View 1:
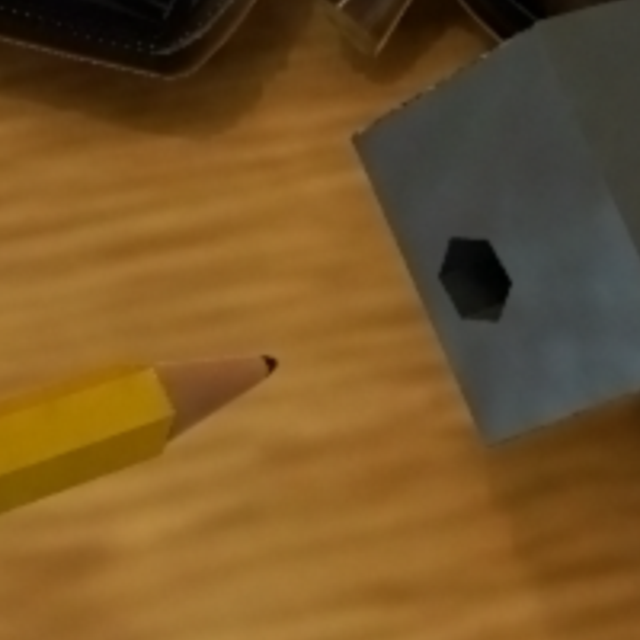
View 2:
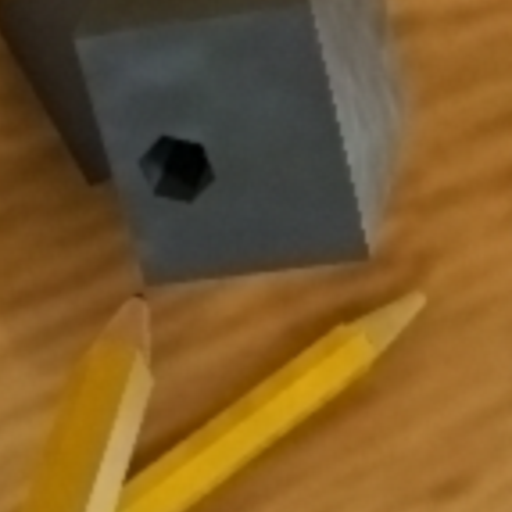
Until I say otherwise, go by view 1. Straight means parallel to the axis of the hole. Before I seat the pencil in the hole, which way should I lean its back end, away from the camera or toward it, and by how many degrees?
Away from the camera, by 3.0 degrees.
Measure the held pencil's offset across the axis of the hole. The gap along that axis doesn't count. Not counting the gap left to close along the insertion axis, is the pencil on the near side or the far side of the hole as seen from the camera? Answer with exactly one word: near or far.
near
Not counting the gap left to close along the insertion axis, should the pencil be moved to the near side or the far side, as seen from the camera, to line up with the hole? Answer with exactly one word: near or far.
far
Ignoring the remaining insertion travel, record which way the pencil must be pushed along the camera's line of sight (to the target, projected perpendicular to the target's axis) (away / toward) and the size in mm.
Away, 1 mm
